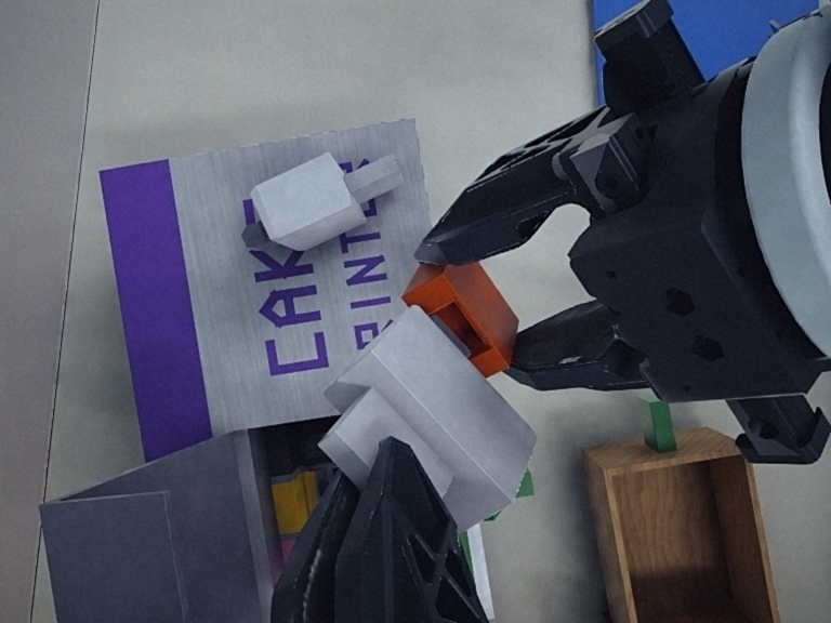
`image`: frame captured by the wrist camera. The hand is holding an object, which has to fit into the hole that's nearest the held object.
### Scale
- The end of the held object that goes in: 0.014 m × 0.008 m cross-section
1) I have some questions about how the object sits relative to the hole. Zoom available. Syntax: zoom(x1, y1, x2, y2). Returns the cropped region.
zoom(340, 250, 540, 450)
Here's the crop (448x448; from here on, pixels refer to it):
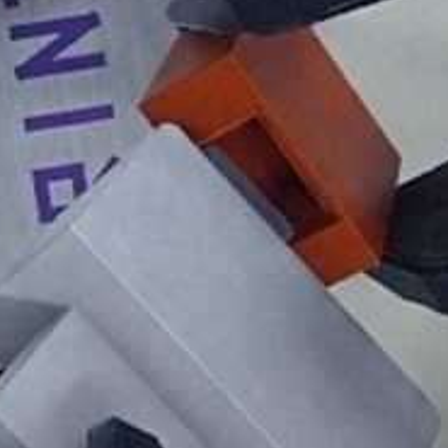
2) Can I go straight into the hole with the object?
Not yet. Tilt the object's back end 8 degrees to the right, pivoting on its leading end. Turn it 11 degrees clockwise, as seen from its back end. Move the object 1.8 mm to the right. Then slide it straight in.
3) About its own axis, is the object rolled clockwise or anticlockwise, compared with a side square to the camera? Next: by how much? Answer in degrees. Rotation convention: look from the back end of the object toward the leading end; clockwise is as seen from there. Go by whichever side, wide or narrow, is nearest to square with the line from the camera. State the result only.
Clockwise, 12 degrees
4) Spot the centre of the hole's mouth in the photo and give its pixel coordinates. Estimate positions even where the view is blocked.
(259, 183)
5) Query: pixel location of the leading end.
(238, 195)
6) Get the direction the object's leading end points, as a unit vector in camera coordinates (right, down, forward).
[0.35, -0.38, 0.85]
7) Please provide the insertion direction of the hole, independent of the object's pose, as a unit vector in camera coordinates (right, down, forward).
[0.23, -0.45, 0.86]
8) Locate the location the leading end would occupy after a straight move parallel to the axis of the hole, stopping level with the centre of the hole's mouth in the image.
(244, 179)
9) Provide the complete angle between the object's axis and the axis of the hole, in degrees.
8 degrees
